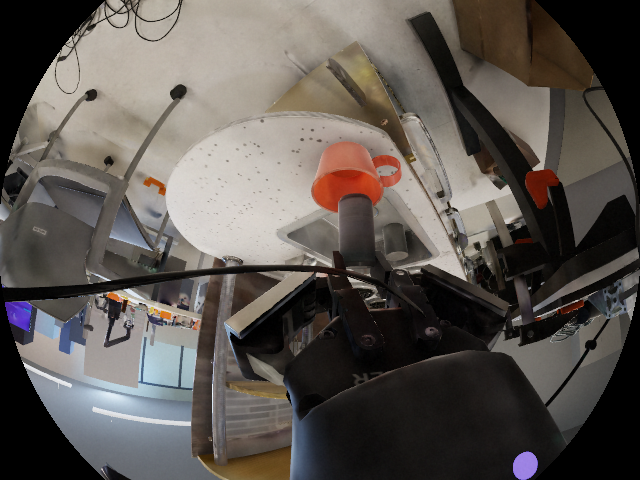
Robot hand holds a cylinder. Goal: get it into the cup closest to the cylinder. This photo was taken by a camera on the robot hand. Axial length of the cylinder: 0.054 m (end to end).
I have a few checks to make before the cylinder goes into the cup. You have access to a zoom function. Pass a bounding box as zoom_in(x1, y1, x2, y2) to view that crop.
zoom_in(280, 140, 440, 300)
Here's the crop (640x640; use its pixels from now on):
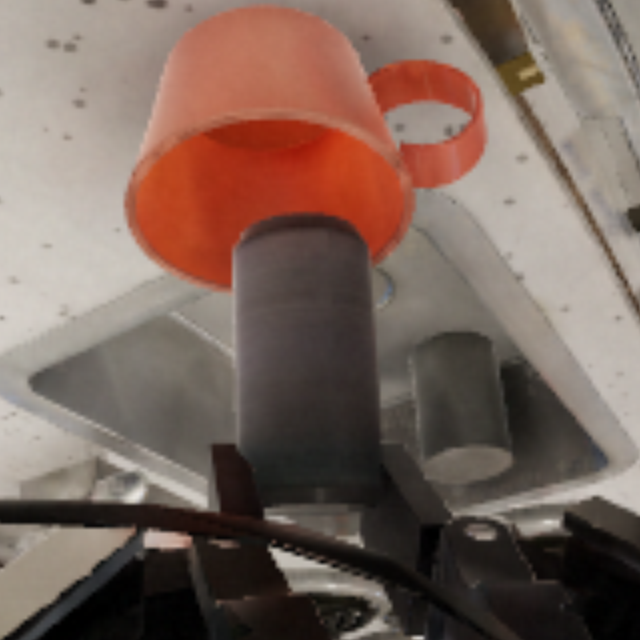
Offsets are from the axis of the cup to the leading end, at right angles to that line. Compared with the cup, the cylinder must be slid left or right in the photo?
Left
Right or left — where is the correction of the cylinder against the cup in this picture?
Left
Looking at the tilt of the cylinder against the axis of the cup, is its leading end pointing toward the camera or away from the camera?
toward
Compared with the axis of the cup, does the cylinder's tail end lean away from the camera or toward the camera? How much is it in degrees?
away, 15°
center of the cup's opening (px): (270, 216)
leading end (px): (299, 236)
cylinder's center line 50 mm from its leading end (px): (310, 488)
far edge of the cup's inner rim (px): (276, 292)
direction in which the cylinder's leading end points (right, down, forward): [0.00, -0.98, 0.22]
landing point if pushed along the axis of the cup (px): (298, 222)
